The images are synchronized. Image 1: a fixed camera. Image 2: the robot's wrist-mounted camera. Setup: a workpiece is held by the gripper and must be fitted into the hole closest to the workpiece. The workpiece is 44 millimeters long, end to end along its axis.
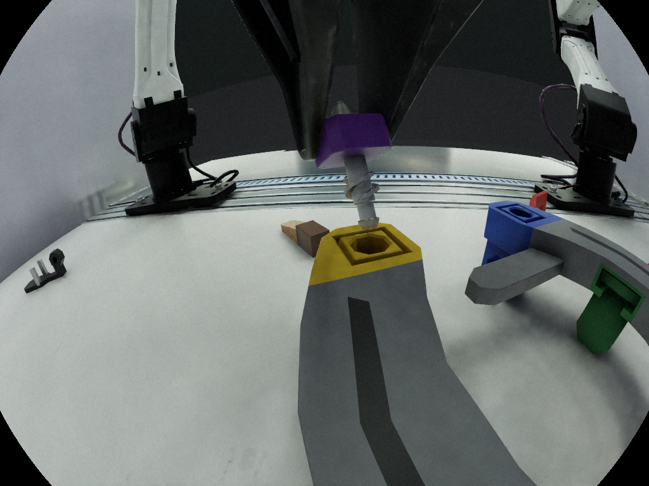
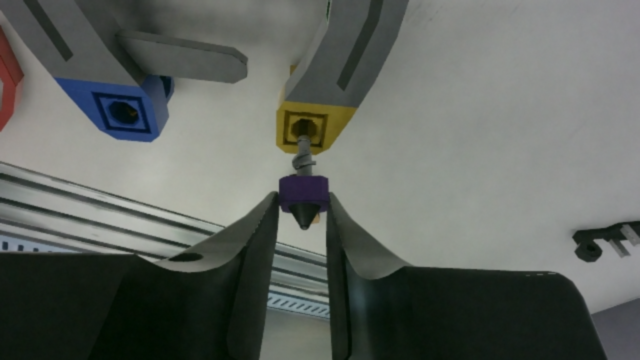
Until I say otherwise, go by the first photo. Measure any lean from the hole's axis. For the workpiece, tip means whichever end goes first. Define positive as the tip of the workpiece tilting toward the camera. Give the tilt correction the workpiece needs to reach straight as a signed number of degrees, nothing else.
-22
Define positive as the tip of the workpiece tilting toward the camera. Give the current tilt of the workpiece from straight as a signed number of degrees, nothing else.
22
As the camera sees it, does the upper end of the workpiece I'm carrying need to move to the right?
Yes
